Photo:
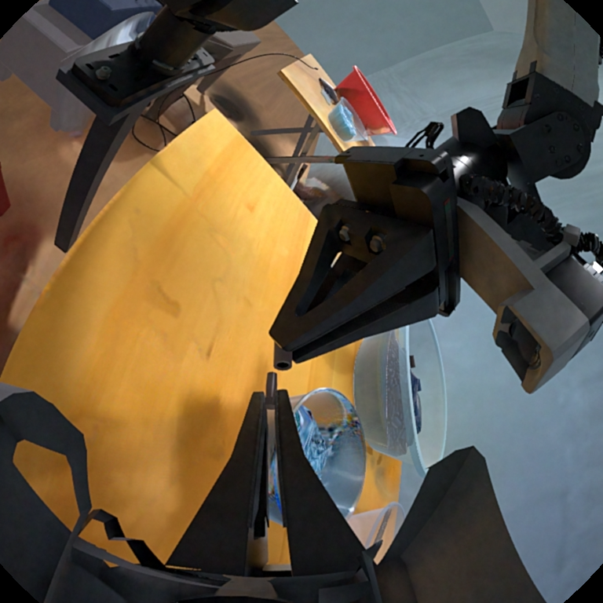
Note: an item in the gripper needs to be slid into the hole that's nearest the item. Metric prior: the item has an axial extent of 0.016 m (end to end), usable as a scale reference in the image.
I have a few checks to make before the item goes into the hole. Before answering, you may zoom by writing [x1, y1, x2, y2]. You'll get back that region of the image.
[230, 340, 330, 440]
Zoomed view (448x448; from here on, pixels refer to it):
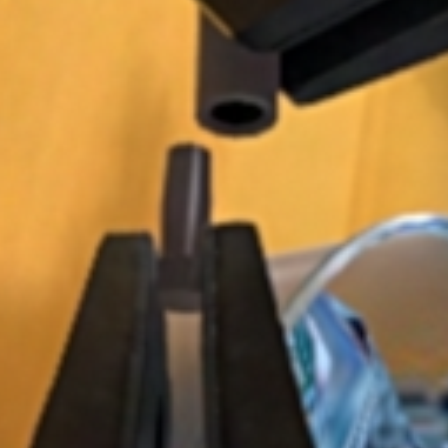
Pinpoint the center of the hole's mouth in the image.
(237, 116)
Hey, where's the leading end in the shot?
(189, 152)
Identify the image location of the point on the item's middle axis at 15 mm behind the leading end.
(182, 292)
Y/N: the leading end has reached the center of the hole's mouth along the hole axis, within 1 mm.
no
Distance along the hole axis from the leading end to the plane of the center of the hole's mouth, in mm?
3 mm
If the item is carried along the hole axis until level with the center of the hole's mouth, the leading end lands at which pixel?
(190, 125)
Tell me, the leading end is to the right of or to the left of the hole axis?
left
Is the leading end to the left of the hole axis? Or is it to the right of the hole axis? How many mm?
left, 5 mm
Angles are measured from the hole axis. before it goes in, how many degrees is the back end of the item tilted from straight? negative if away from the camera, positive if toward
-4°
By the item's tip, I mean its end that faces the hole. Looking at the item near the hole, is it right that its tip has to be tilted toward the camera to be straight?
No
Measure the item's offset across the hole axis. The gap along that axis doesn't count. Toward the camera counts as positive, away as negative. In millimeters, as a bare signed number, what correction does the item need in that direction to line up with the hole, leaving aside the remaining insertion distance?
2
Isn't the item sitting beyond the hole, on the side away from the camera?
Yes
